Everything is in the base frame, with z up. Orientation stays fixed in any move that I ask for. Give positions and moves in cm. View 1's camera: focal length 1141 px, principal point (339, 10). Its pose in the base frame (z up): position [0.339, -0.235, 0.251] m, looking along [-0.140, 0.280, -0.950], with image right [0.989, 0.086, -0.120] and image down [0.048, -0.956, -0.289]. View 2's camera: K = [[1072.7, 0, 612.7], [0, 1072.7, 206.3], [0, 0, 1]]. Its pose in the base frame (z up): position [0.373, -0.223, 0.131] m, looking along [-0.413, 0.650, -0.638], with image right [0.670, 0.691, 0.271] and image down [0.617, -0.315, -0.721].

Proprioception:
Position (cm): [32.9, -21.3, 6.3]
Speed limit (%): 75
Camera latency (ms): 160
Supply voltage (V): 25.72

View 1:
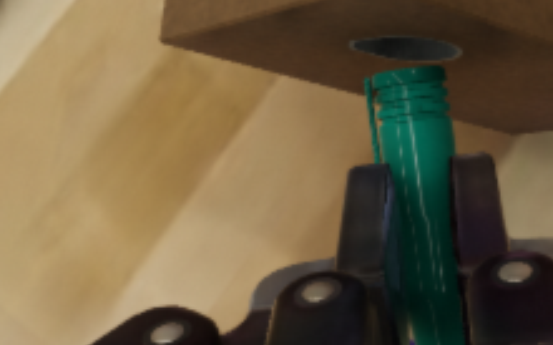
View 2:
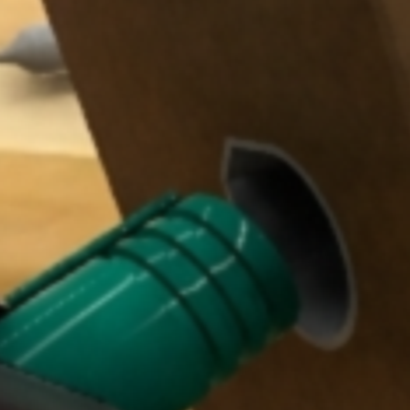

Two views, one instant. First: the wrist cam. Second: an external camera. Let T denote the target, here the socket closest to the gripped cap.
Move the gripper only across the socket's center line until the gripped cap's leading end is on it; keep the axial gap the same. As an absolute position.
[32.9, -21.3, 6.3]
